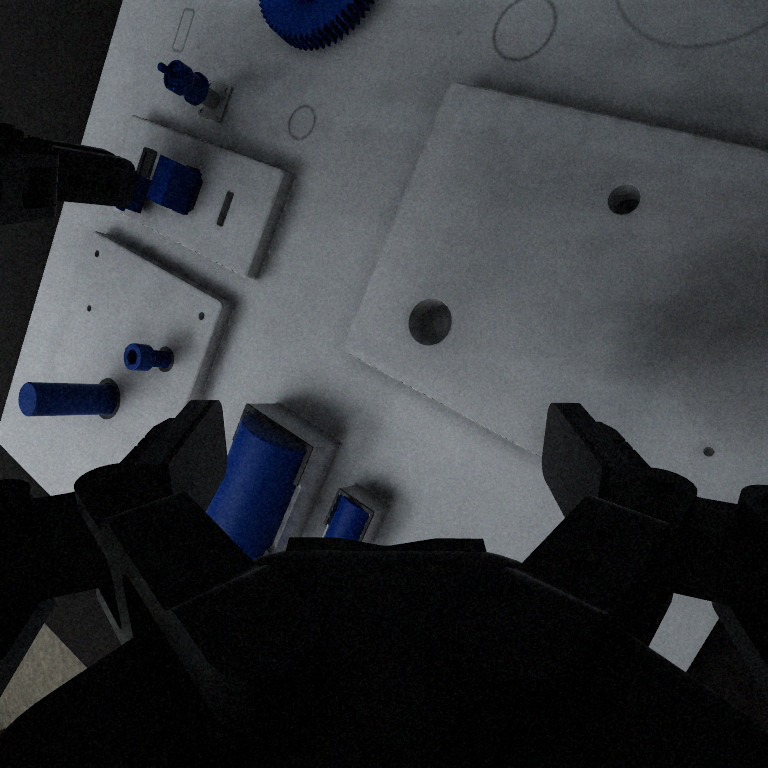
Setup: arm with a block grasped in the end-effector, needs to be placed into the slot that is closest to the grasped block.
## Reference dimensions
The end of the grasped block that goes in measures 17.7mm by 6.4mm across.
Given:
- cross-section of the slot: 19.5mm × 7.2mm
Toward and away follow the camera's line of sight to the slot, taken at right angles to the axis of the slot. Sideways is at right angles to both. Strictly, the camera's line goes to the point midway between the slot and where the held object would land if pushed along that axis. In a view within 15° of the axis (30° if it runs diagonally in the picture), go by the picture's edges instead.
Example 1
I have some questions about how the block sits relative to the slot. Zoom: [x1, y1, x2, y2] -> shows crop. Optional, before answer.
[90, 110, 240, 260]
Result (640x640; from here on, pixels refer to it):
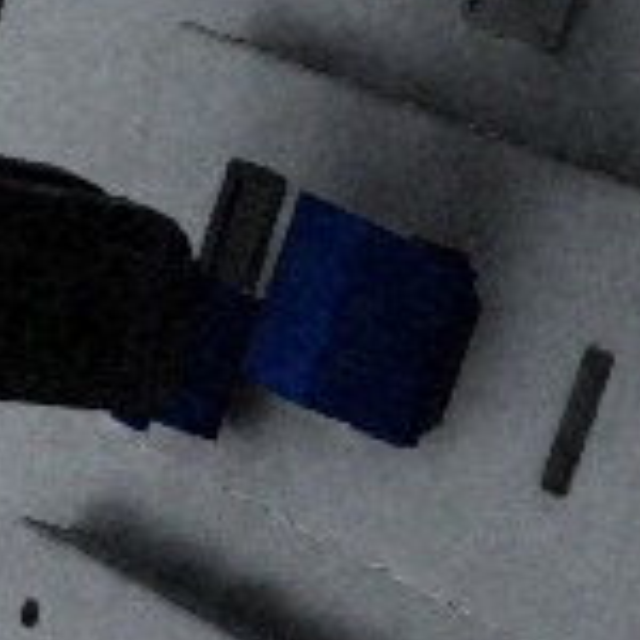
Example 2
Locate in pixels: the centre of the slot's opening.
(230, 261)
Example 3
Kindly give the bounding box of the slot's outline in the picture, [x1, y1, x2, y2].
[188, 175, 272, 347]
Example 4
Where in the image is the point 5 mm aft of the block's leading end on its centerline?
(187, 350)
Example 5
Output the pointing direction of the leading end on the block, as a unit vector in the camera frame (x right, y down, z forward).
[0.51, 0.03, 0.86]
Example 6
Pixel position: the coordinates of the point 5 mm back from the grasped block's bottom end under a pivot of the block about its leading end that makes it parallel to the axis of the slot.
(187, 350)
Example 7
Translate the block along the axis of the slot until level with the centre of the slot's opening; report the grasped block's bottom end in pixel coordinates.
(242, 370)
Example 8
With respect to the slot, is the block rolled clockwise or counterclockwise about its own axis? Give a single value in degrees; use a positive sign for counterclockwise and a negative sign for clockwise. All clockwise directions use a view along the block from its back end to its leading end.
-1.4
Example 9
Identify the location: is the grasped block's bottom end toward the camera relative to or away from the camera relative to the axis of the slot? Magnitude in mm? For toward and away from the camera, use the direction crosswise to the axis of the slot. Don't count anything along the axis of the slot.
8.0 mm toward
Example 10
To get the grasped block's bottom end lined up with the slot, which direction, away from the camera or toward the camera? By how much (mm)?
8.0 mm away
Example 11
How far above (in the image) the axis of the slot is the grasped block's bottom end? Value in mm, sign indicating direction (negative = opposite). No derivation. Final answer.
-11.6
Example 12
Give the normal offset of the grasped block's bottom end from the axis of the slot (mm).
14.1
